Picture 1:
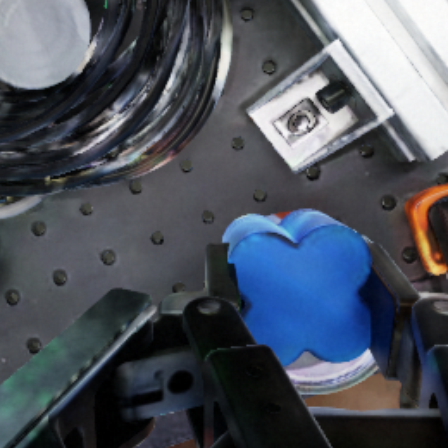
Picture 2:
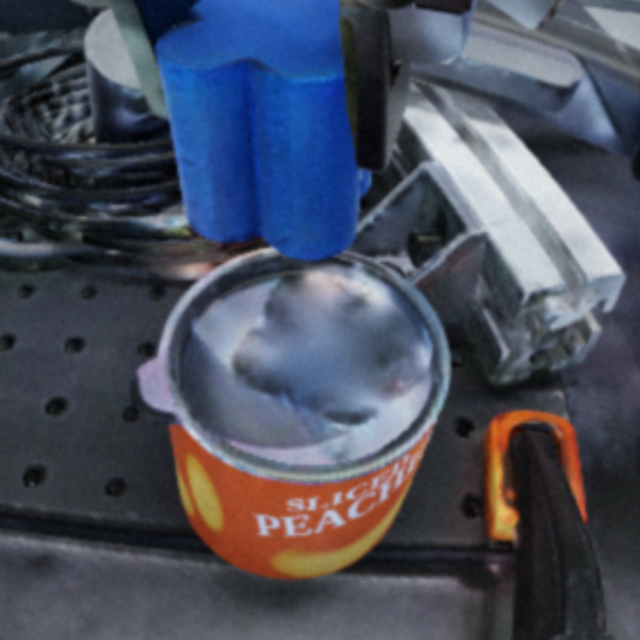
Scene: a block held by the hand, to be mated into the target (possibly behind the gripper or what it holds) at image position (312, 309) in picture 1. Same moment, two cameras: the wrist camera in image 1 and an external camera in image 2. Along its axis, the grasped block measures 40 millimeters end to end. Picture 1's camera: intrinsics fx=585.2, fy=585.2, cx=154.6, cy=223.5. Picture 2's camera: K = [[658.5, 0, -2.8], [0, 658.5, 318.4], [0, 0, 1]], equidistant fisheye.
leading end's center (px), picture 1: [281, 267]
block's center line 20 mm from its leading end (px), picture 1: [290, 281]
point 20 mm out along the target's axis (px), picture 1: [323, 323]
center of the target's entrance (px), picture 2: [305, 346]
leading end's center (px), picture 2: [280, 193]
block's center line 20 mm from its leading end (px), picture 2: [277, 114]
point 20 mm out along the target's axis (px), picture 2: [311, 279]
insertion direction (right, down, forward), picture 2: [0.29, 0.66, 0.69]
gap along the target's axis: 22.6 mm
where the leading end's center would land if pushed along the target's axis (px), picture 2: [281, 269]
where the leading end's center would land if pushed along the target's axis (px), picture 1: [273, 256]
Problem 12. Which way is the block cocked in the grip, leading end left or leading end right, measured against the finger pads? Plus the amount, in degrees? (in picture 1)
1° right
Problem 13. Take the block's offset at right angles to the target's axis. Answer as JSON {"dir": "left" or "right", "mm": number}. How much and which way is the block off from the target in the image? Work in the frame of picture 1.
{"dir": "left", "mm": 14.4}
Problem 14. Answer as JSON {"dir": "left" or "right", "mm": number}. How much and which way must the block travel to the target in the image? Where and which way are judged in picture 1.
{"dir": "right", "mm": 14.4}
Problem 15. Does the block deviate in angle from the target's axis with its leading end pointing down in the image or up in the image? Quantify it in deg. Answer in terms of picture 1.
2° up
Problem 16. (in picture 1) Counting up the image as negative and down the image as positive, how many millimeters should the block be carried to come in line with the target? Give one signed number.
+19.1 mm
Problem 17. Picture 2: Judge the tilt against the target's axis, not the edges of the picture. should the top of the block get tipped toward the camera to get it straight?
no
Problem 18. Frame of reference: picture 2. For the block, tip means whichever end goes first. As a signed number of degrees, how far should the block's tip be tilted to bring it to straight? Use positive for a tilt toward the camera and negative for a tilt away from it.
+2°
